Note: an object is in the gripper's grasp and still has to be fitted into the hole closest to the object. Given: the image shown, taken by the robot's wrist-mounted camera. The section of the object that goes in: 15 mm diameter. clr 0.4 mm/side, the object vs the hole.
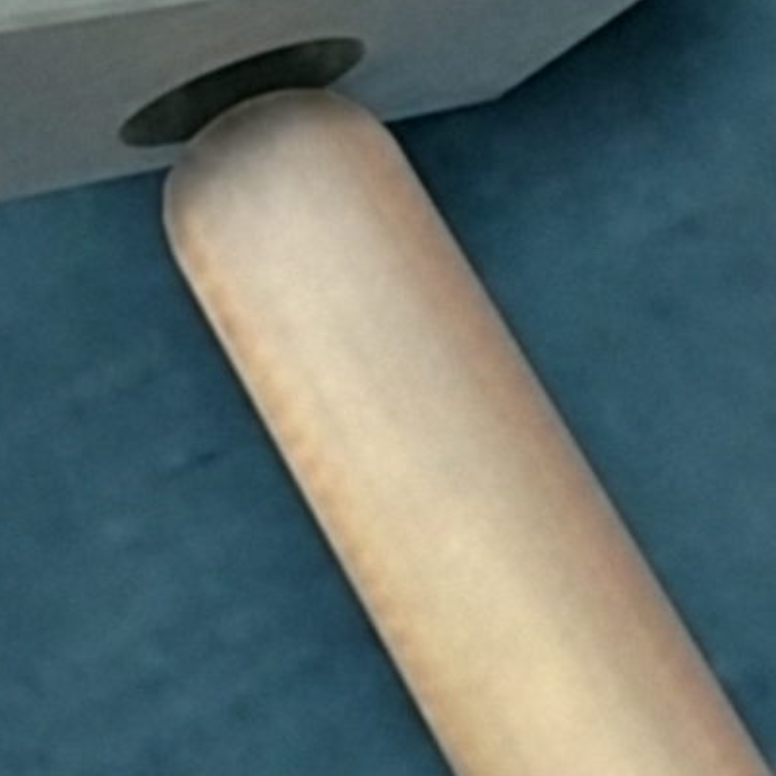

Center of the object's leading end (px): (248,133)
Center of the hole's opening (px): (242,93)
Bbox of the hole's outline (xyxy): [117, 36, 366, 147]
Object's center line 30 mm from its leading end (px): (476,551)
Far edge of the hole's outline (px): (253,121)
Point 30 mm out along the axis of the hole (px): (424,568)
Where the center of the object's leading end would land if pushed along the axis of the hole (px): (240,113)

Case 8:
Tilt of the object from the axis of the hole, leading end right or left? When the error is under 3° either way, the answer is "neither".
Left

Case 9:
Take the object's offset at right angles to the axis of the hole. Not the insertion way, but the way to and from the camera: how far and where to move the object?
4.5 mm closer to the camera

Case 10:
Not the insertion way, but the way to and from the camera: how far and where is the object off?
4.5 mm too far from the camera

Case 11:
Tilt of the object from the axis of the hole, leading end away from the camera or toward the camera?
Away

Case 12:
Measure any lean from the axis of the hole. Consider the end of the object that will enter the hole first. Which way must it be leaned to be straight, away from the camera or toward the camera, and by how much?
Toward the camera, 13°
